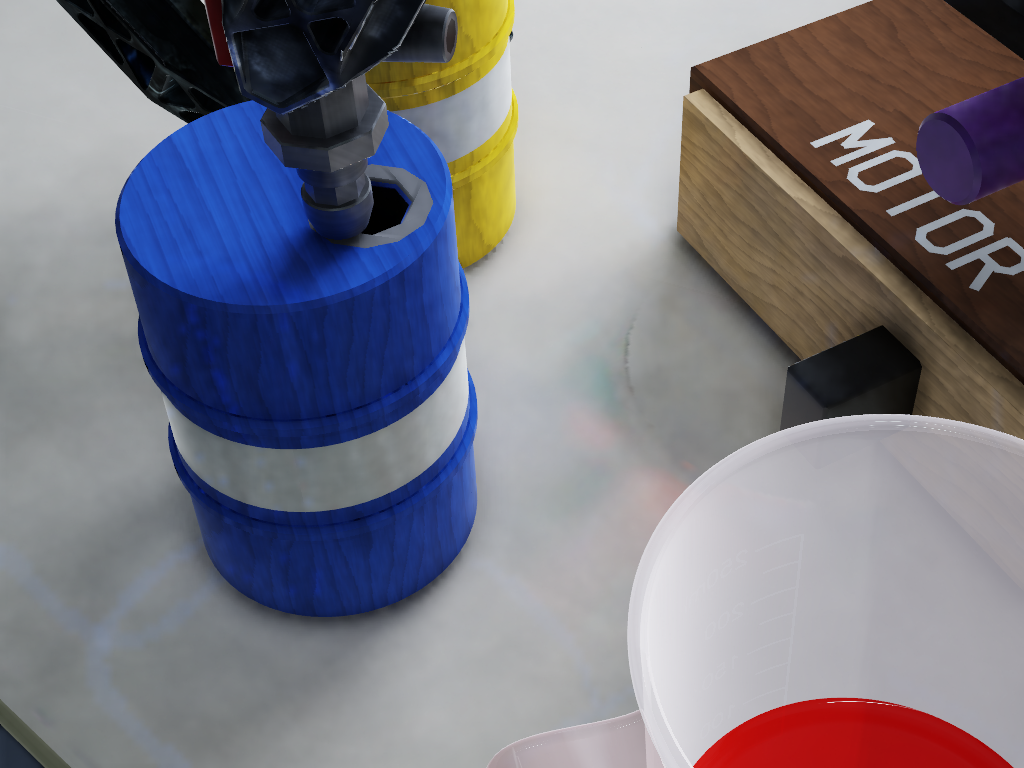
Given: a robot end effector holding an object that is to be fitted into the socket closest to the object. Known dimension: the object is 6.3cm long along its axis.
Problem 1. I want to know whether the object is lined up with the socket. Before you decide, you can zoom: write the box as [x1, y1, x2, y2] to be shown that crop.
[160, 10, 480, 330]
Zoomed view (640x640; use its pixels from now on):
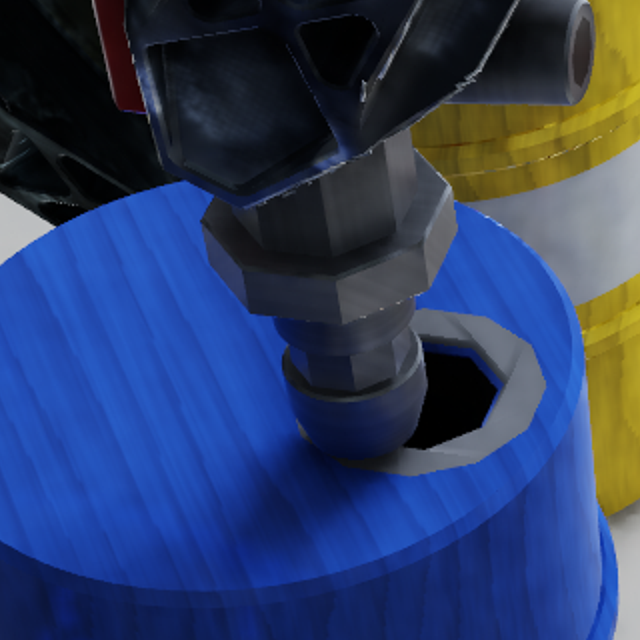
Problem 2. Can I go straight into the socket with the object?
No. Move the object 5.1 mm right and 4.9 mm away from the camera. Then guide it straight in.
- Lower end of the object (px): (363, 425)
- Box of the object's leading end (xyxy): [304, 386, 422, 465]
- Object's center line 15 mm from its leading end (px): (340, 288)
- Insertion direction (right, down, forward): [0.04, 0.69, 0.72]
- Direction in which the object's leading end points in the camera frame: [0.05, 0.69, 0.73]
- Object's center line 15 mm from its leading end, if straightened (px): (343, 288)
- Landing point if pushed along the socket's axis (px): (364, 433)
